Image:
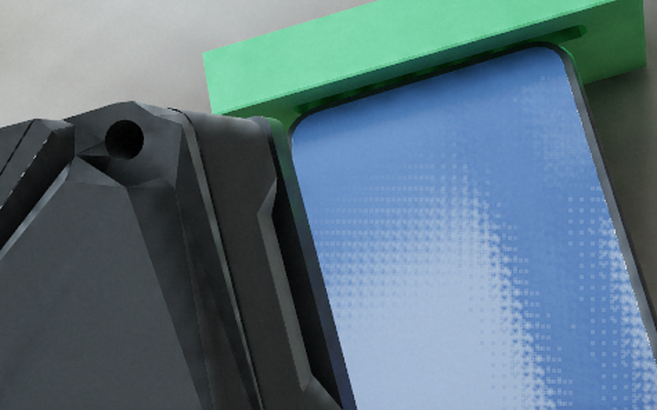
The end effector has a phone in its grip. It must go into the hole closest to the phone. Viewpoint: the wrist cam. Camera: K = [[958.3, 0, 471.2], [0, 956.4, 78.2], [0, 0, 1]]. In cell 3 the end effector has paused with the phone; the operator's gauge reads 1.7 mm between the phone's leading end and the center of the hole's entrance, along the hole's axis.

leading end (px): [425, 81]
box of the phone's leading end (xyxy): [301, 36, 552, 122]
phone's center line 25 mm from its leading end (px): [439, 160]
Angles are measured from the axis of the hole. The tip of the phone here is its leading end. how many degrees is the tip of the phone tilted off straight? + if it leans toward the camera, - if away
-24°
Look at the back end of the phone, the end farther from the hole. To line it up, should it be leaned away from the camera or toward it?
Away
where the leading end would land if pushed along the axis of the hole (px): [423, 74]
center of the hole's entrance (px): [438, 71]
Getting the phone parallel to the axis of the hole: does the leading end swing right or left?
left
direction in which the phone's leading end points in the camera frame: [-0.16, -0.75, 0.64]
